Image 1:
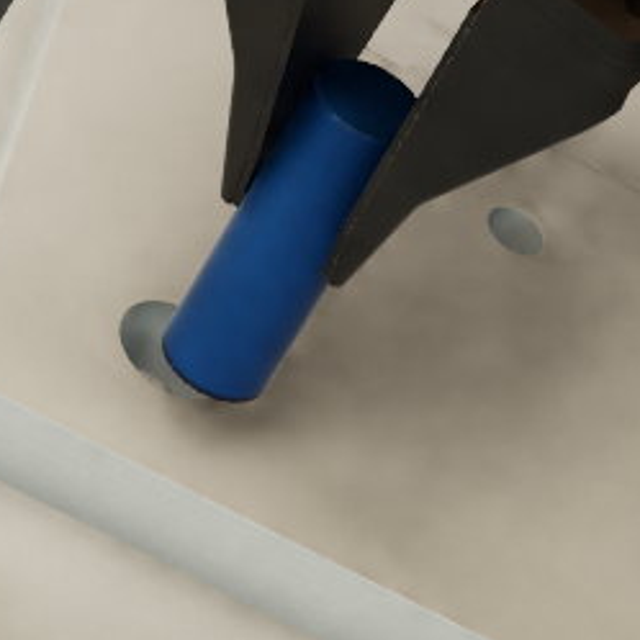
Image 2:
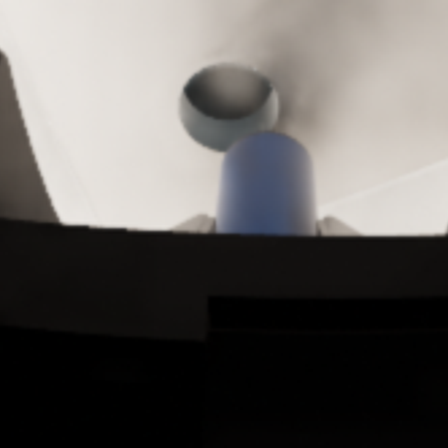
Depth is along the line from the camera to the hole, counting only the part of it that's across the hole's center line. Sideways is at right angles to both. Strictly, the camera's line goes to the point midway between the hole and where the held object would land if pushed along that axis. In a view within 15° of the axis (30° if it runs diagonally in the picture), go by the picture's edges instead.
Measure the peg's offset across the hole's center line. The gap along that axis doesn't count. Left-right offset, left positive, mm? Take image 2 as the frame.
-5.8 mm

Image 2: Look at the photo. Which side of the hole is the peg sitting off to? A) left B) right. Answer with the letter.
B

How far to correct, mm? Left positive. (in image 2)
5.8 mm

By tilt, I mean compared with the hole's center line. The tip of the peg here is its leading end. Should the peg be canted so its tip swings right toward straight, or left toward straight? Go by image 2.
Left

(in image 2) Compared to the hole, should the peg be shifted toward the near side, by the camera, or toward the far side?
Toward the near side, 8.3 mm.

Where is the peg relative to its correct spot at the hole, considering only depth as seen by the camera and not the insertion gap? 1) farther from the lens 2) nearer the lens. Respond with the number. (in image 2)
1

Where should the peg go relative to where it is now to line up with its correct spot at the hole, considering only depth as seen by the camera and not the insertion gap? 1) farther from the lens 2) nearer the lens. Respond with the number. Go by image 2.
2
